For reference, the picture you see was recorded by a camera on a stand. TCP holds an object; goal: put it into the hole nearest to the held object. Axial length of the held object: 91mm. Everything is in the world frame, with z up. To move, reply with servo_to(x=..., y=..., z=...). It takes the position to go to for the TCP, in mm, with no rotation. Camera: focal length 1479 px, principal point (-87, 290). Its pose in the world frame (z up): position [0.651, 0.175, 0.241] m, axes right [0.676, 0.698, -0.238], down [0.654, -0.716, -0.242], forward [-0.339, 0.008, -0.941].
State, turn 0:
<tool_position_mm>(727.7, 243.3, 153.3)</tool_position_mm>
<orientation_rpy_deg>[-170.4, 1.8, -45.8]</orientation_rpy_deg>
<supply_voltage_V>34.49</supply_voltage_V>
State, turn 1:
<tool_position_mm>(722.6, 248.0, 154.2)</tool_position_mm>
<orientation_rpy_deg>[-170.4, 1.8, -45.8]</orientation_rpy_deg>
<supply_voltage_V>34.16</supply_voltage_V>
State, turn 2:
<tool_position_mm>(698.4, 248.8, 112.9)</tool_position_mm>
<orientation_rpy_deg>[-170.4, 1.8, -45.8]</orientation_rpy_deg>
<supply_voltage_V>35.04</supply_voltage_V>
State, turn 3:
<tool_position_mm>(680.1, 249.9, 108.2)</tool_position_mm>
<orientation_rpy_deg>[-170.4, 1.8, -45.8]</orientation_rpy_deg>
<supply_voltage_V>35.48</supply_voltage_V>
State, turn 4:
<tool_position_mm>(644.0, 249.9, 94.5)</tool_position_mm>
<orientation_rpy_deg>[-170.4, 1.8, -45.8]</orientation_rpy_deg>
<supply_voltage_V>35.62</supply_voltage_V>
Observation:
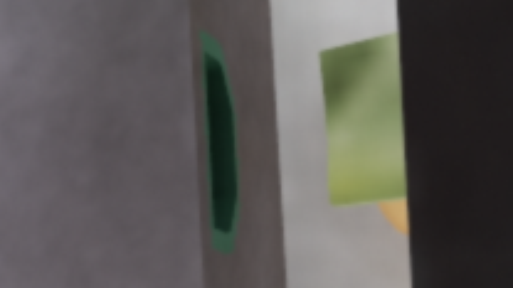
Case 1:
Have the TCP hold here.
servo_to(x=644.0, y=249.9, z=94.5)
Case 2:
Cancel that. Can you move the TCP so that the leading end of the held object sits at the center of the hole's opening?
servo_to(x=635.5, y=242.0, z=90.8)
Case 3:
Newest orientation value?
[-170.4, 1.8, -45.8]
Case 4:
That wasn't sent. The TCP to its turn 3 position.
servo_to(x=680.1, y=249.9, z=108.2)
